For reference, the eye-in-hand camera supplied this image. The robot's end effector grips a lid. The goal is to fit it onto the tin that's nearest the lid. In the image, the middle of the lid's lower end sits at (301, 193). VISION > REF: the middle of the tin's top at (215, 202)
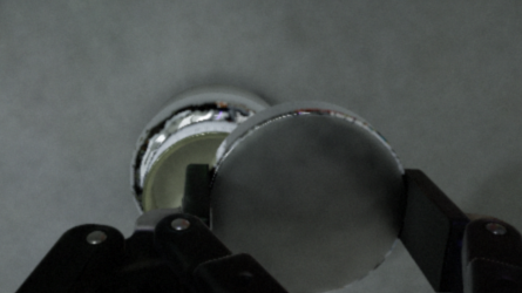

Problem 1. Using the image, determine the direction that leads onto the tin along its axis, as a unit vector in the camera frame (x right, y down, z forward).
[-0.02, -0.26, 0.97]
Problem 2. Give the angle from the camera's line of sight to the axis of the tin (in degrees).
24.0
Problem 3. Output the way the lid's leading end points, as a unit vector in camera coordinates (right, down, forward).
[-0.02, -0.28, 0.96]
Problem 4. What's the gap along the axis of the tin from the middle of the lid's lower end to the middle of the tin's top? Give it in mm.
38.0 mm
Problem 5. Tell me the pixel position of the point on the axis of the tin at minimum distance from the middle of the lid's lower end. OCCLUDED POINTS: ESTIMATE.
(215, 248)
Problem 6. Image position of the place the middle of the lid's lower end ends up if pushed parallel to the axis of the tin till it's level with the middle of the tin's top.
(286, 156)
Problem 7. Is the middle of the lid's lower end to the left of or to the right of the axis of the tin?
right
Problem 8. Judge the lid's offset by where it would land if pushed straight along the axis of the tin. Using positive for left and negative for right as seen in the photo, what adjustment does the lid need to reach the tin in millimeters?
+31.8 mm
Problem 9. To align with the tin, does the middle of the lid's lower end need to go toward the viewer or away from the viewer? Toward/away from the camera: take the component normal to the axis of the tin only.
away
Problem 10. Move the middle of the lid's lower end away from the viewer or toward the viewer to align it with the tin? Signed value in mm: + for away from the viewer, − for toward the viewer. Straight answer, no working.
14.7
